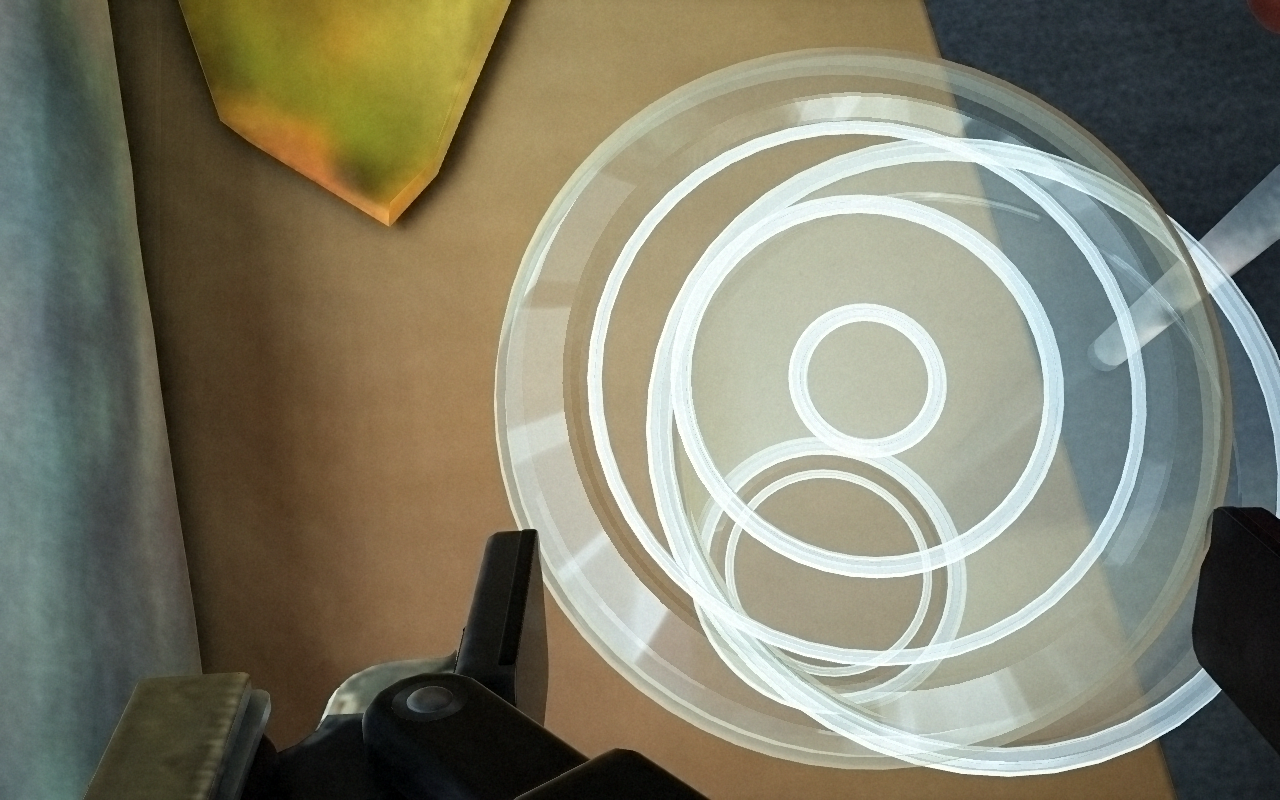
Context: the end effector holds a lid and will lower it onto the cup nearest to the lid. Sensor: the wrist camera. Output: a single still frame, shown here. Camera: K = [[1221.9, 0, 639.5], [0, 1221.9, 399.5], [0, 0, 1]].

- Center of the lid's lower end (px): [855, 393]
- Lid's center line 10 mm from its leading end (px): [871, 375]
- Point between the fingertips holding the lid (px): [854, 545]
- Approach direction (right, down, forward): [-0.03, 0.30, 0.95]
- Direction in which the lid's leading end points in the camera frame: [-0.02, 0.23, 0.97]
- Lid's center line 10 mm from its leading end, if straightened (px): [871, 369]
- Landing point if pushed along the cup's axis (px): [845, 409]

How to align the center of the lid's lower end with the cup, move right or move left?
Right

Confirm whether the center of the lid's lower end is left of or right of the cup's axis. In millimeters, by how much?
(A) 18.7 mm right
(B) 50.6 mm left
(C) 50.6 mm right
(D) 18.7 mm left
D

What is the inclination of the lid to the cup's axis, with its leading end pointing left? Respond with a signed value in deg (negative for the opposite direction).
-0.4

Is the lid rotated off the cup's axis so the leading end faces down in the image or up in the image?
Up

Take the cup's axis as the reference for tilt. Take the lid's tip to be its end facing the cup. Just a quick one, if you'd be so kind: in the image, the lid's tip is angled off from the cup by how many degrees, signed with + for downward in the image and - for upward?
-4.2°

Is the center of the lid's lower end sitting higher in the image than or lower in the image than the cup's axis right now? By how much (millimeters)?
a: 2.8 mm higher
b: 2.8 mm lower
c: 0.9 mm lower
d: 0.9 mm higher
a

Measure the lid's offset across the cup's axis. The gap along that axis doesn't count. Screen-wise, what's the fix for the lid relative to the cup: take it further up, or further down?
Take it further down on the screen.
